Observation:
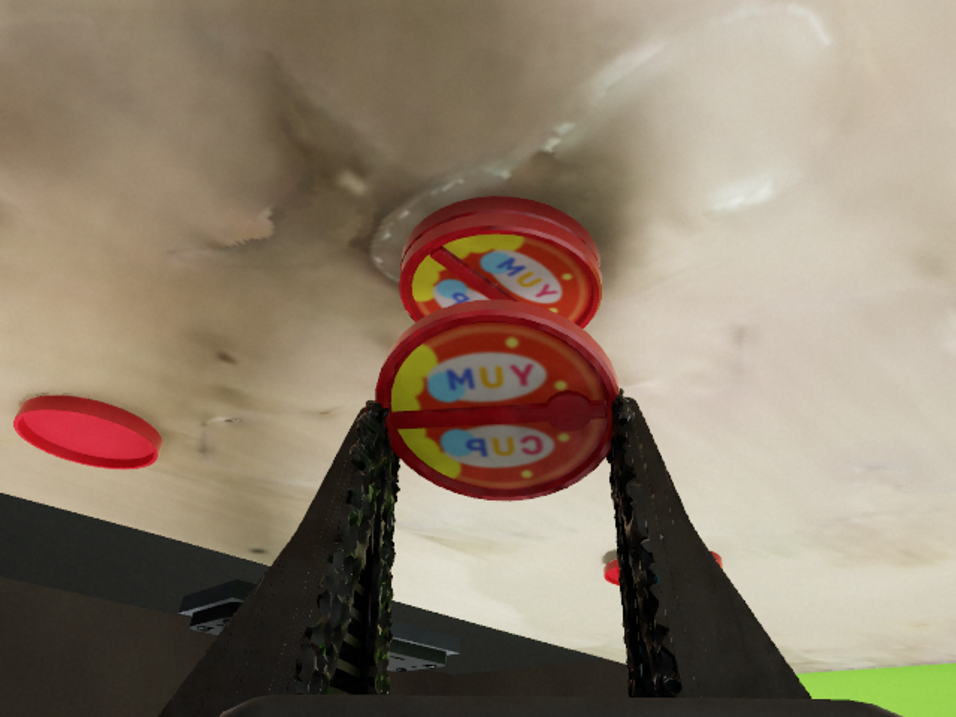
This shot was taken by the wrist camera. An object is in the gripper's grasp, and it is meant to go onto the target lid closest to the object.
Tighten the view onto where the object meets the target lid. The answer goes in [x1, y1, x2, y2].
[310, 90, 770, 550]
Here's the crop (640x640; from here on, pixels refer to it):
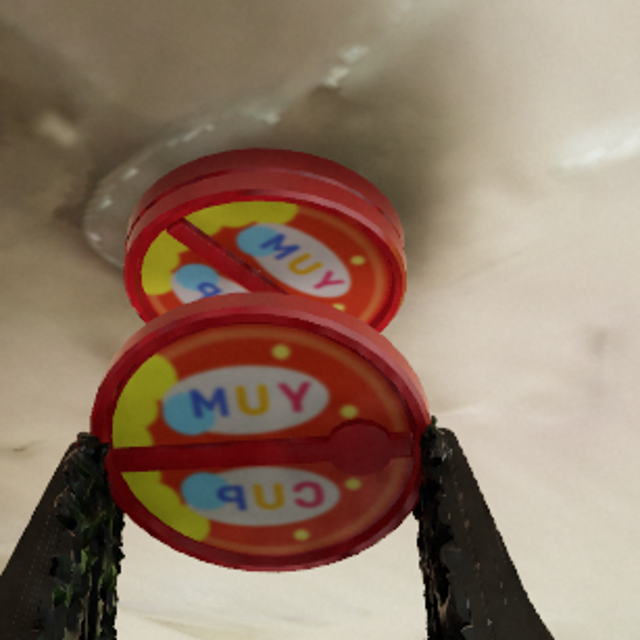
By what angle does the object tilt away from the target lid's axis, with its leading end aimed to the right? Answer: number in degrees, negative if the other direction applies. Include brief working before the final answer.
Leading end at [261, 436]
10 mm back along its center line: [256, 481]
If it were straight, that would be at [258, 497]
The difference has a component of 2.8 px to the left
At about 7.08 px/mm, that's 2.8 / 7.08 = 0.4 mm
Its rear end leans asin(0.4 / 10) = 2° that way, so its leading end points to the right
=> 2
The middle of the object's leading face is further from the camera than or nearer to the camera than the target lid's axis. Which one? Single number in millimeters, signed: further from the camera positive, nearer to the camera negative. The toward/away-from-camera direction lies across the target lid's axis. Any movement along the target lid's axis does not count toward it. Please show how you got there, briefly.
Leading end at [261, 436], target lid at [263, 292]
Gap along the axis ≈ 34.9 mm
Pushed straight on, it lands at [269, 257]
Its miss has a component of 35.2 px nearer to the camera
Scale that way ≈ 3.67 px/mm
Offset = 35.2 / 3.67 = 9.6 mm
=> -9.6
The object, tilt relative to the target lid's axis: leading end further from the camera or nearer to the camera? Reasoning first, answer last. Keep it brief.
If it were straight, the object would be seen about 60° from end-on
It's seen about 39° from end-on
Its rear end leans 60 - 39 = 21° nearer to the camera, so its leading end points further from the camera
=> further
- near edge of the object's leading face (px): [270, 292]
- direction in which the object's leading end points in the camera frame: [0.09, -0.58, 0.81]
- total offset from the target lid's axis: 9.6 mm
